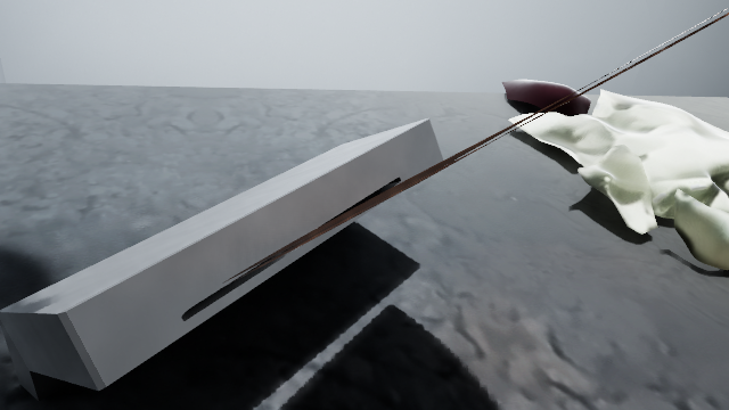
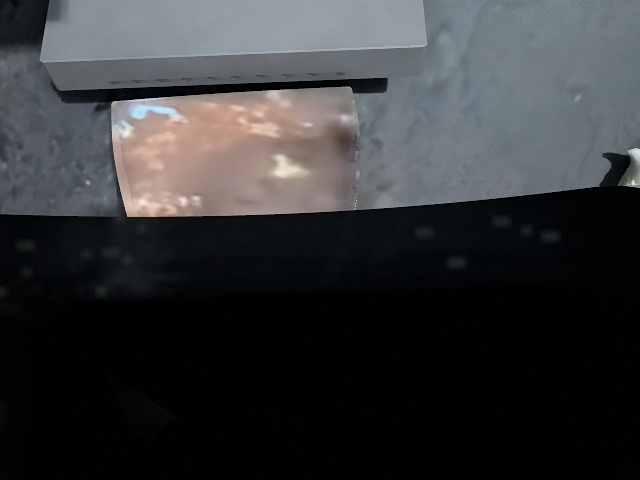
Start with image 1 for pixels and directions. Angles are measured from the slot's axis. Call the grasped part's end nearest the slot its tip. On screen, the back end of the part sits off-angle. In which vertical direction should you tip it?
Down
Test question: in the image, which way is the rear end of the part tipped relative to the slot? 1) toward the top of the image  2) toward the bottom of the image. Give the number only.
1
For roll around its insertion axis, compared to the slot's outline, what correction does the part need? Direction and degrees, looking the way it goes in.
Counterclockwise 4.5°
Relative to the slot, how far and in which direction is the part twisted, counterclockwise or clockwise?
It's twisted 4.5° clockwise.
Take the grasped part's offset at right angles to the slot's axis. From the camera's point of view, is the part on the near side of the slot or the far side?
The far side.
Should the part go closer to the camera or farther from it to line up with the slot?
Closer
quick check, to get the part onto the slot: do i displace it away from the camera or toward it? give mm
toward the camera, 2.5 mm
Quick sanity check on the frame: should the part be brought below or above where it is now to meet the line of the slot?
Below
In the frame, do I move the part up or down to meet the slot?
down
